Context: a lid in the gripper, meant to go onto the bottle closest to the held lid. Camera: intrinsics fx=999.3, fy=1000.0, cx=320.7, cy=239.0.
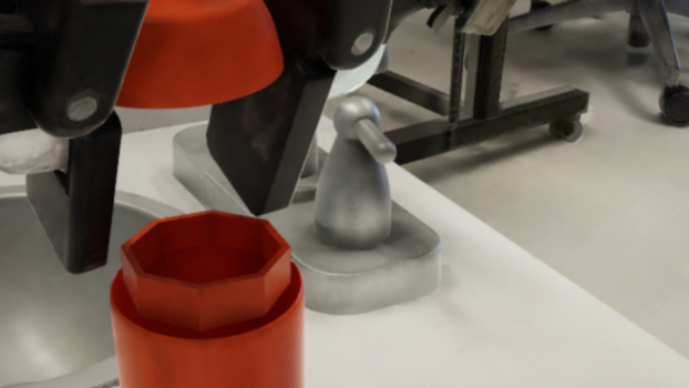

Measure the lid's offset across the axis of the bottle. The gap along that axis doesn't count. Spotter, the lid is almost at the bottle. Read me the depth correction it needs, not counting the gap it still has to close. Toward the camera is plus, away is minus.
+4.2 mm
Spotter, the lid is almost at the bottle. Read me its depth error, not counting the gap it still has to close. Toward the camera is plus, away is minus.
-4.2 mm
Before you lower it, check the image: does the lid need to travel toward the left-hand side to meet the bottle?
No
